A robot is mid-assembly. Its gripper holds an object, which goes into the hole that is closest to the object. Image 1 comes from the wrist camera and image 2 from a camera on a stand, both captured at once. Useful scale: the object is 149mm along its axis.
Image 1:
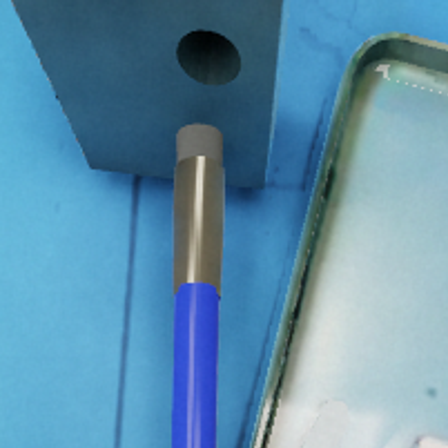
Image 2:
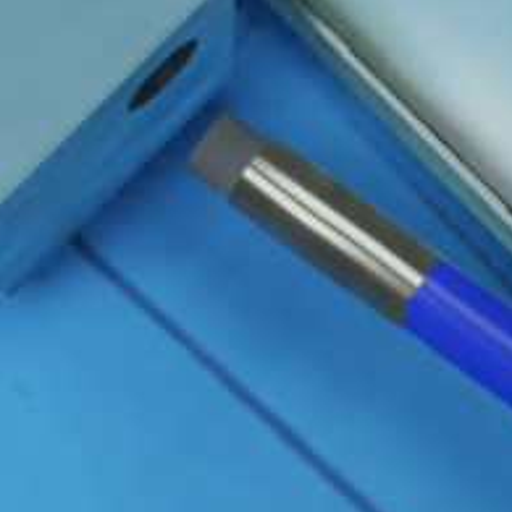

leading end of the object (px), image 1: (200, 136)
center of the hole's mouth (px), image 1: (208, 59)
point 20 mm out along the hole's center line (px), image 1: (191, 190)
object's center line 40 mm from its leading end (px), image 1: (195, 364)
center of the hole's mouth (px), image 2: (162, 75)
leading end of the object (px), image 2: (206, 138)
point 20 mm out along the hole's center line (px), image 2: (302, 204)
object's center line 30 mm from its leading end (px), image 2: (439, 305)
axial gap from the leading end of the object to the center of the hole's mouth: 7.2 mm
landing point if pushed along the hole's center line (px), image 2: (160, 95)
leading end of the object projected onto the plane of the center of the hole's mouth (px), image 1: (206, 92)
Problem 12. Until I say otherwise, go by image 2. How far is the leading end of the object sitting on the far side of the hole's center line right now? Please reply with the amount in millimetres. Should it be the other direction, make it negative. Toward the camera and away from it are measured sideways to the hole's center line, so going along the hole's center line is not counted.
6.4
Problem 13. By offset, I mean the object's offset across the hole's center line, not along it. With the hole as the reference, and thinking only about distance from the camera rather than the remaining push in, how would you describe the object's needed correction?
Closer to the camera
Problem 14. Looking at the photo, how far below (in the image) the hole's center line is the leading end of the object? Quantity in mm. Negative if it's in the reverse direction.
1.8
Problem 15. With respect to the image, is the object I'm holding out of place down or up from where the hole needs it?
down
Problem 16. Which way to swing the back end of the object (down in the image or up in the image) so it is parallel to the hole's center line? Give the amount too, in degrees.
down, 7.6°
